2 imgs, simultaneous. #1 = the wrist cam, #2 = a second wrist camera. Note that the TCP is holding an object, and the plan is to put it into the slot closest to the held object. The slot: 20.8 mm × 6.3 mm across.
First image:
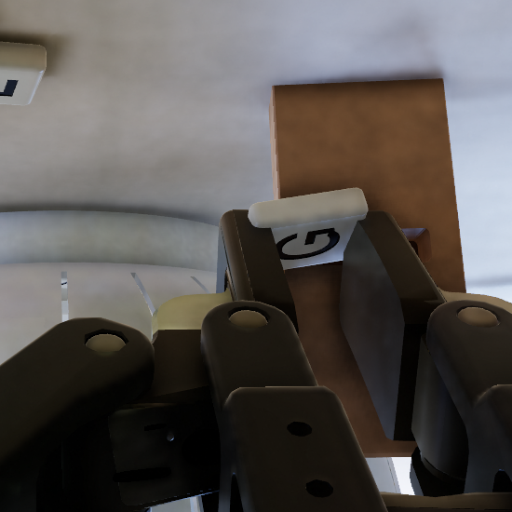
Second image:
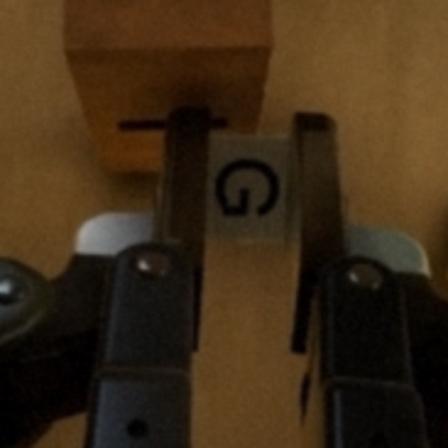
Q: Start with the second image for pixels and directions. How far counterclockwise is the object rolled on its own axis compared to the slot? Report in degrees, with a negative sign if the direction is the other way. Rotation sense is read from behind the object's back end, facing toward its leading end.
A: 9

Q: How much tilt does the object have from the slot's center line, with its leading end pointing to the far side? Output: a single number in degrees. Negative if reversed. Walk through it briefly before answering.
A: If it were straight, the object would be seen about 73° from end-on
It's seen about 88° from end-on
Its back end leans 88 - 73 = 15° to the far side, so its leading end points to the near side
Final answer: -15

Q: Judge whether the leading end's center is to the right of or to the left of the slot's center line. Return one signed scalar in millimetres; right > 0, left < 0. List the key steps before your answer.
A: Leading end at (249, 134), slot at (173, 124)
Gap along the axis ≈ 3.0 mm
Pushed straight in, it lands at (249, 119)
Its miss has a component of 76.4 px right
Scale that way ≈ 5.44 px/mm
Offset = 76.4 / 5.44 = 14.0 mm
Final answer: 14.0

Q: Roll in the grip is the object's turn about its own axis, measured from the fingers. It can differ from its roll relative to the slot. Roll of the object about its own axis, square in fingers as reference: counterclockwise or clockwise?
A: Counterclockwise
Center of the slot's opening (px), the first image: (372, 246)
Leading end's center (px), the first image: (296, 257)
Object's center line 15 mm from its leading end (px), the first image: (306, 217)
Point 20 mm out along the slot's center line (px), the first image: (390, 222)
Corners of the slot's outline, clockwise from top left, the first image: (313, 231), (429, 227), (432, 262), (315, 265)
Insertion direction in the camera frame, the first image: [0.07, 0.28, 0.96]
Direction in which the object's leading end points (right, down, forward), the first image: [0.01, 0.52, 0.85]
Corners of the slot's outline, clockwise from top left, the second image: (115, 120), (229, 118), (228, 128), (117, 131)
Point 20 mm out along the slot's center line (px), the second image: (174, 231)
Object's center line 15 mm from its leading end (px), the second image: (247, 217)
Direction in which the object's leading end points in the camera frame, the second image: [0.03, -0.99, 0.10]
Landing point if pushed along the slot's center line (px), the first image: (294, 260)
